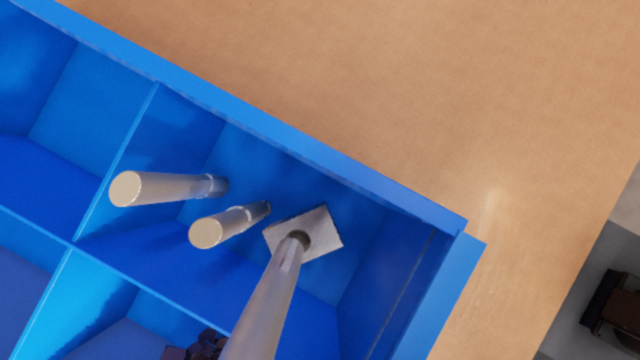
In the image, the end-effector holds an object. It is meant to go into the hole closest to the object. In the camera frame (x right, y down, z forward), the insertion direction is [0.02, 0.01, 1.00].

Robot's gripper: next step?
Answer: Tilt the object's tail end 3° right and 11° up in the image, pivoting on its leading end. Move the object 2.4 mm right. Then push it straight in.
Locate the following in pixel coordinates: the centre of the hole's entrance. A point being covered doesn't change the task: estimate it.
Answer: (297, 242)
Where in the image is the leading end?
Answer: (290, 248)
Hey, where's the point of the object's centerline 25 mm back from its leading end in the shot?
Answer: (283, 265)
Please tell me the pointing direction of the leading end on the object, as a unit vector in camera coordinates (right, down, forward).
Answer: [0.06, -0.18, 0.98]
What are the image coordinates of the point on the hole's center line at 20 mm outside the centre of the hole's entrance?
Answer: (294, 247)
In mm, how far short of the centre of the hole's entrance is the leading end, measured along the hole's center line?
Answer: Hard to tell from nearly end-on: about 9 to 33 mm. A side view would help.
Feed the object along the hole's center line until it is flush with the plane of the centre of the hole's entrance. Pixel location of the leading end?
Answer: (294, 241)
